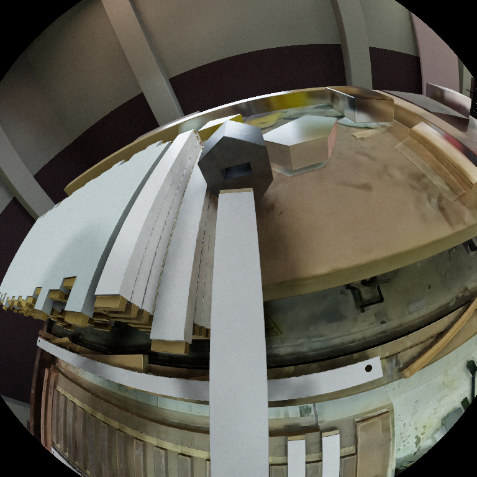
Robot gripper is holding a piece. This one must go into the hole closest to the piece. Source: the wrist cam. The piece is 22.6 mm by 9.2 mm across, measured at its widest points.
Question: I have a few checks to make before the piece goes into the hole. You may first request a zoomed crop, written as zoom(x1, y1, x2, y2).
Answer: zoom(140, 130, 290, 280)
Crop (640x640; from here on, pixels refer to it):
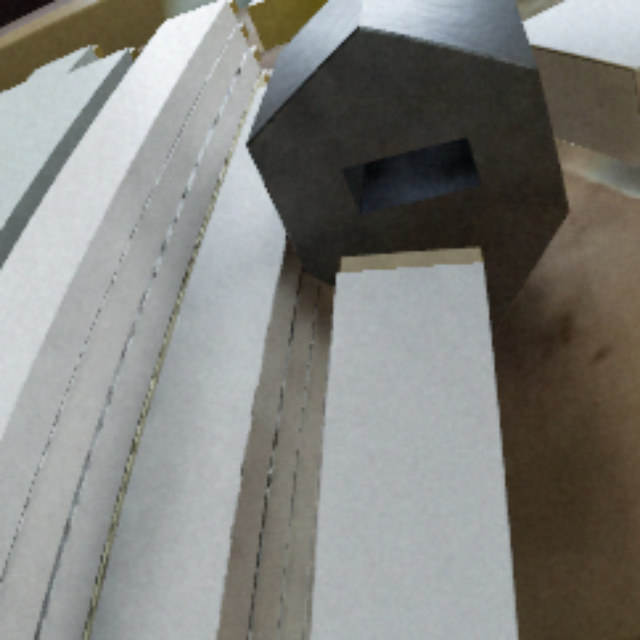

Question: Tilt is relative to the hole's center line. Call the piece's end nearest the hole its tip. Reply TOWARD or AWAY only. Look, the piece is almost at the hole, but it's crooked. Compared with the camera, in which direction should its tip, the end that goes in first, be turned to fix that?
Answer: AWAY

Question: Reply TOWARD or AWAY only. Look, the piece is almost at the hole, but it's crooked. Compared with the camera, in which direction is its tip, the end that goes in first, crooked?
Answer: TOWARD

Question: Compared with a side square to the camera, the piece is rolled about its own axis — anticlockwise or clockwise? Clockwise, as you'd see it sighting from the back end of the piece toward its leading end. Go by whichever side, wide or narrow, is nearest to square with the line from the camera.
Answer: anticlockwise

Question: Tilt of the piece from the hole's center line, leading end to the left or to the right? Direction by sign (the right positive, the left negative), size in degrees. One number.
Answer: -1

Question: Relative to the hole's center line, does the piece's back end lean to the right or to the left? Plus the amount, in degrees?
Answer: right, 1 deg

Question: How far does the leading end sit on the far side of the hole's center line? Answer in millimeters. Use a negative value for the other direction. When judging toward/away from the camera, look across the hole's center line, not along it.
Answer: 0.2

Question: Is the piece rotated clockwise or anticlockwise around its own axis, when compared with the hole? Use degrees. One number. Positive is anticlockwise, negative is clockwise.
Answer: -11

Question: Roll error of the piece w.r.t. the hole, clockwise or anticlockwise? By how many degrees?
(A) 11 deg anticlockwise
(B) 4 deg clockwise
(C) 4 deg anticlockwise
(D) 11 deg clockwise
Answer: D

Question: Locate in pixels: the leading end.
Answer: [411, 262]

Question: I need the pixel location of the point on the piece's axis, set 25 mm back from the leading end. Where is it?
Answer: [413, 375]

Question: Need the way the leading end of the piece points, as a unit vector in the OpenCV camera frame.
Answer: [-0.01, -0.80, 0.60]

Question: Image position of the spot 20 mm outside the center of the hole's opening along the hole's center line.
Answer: [411, 235]

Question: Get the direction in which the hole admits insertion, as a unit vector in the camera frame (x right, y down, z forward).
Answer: [-0.01, -0.76, 0.65]

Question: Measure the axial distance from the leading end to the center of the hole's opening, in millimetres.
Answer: 27.6 mm

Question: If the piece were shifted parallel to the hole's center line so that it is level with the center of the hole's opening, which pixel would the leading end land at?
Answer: [412, 177]

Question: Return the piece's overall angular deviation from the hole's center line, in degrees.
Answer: 4 deg
